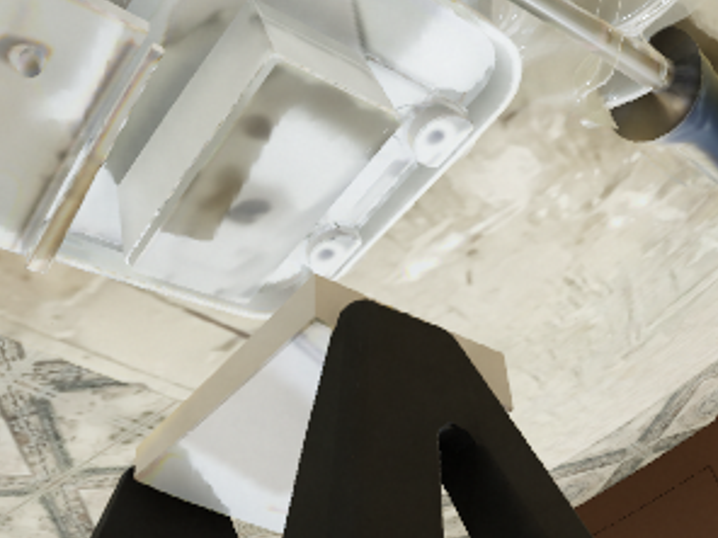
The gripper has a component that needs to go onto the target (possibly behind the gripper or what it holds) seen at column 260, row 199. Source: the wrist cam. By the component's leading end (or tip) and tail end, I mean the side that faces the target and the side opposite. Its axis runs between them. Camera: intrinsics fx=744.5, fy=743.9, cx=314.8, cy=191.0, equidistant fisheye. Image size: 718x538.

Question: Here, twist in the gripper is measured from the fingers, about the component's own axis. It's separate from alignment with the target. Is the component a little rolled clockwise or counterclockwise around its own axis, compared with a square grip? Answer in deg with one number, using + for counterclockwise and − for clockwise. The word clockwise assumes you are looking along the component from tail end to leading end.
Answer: 6
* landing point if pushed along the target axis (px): (259, 219)

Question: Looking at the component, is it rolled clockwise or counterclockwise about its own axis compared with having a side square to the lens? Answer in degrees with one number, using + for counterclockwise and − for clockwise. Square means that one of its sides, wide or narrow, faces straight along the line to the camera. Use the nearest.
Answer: -31

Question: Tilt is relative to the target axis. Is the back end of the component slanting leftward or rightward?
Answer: It slants leftward.

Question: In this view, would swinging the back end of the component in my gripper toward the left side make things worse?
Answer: Yes

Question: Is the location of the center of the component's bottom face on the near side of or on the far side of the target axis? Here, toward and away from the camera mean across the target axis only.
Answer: far side
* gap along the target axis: 35.4 mm
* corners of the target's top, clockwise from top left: (280, 54), (408, 117), (246, 307), (128, 272)

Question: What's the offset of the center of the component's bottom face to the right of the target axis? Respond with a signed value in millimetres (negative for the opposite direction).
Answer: -0.8

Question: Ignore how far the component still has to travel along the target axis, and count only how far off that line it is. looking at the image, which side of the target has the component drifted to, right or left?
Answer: left
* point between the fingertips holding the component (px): (264, 409)
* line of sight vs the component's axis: 59°
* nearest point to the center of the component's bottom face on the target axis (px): (306, 390)

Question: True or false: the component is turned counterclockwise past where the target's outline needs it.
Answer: True

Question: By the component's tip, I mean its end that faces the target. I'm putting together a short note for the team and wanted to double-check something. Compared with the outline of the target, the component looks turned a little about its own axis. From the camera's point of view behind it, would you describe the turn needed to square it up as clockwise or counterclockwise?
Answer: Clockwise
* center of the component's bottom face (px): (303, 409)
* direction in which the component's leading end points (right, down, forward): [0.00, -0.67, 0.74]
